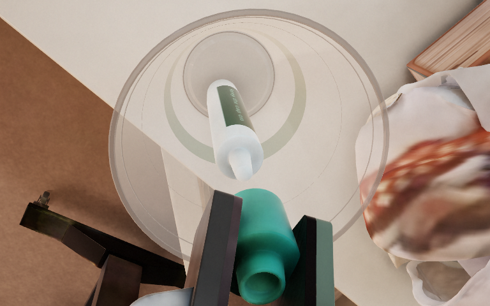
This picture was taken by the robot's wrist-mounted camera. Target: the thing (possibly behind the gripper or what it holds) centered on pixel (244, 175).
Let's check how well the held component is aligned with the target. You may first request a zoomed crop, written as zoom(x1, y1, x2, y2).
zoom(160, 80, 380, 300)
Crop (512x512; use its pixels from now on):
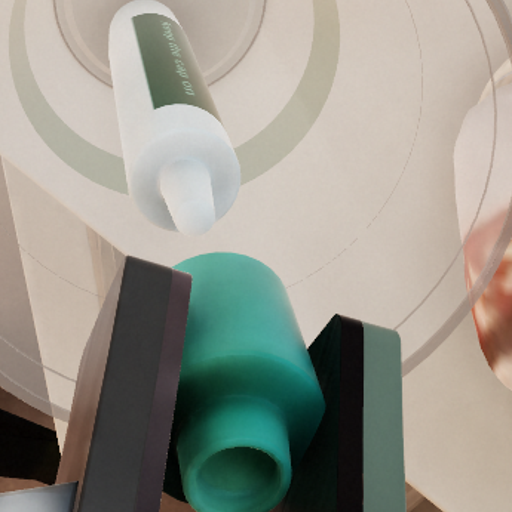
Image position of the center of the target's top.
(195, 222)
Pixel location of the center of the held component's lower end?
(213, 316)
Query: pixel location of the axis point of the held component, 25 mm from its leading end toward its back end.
(234, 464)
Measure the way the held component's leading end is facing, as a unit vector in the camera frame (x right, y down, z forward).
[-0.07, -0.44, 0.90]
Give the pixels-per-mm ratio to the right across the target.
6.9
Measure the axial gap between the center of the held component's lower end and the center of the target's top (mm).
33.2 mm
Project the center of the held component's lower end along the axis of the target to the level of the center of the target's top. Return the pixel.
(186, 200)
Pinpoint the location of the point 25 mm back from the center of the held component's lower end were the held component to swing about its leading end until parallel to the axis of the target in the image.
(243, 449)
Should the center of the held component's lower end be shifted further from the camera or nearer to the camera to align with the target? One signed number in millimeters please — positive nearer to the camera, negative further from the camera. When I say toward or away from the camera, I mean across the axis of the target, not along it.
-3.7
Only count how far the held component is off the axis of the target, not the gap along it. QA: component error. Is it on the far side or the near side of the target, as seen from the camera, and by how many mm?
Near side, 3.7 mm
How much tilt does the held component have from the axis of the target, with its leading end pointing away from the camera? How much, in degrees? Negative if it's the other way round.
-3
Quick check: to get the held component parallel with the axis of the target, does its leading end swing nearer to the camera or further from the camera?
Further
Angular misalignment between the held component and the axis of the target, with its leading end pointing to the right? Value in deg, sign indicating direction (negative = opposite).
3
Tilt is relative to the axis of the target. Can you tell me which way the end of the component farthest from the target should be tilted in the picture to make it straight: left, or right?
Right
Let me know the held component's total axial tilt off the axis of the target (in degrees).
4°
